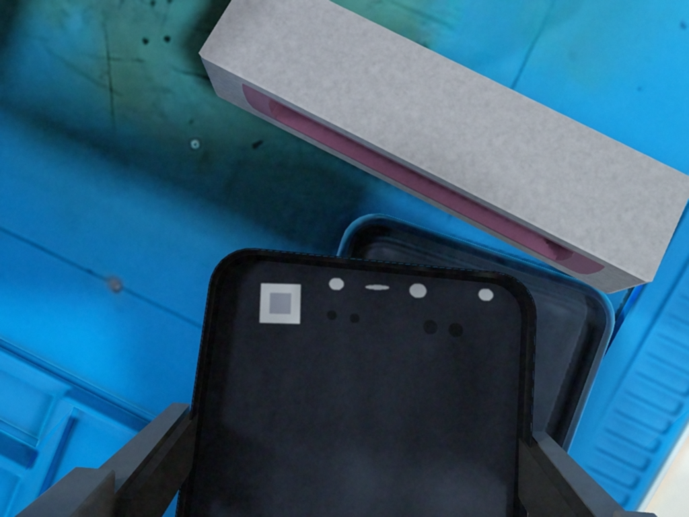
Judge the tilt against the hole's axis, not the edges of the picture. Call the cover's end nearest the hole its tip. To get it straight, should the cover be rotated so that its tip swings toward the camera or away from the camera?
Toward the camera
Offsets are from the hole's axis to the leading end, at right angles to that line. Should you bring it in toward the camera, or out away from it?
In toward the camera
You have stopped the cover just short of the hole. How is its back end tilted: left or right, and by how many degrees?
Right, 22.0°
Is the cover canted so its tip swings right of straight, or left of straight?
Left
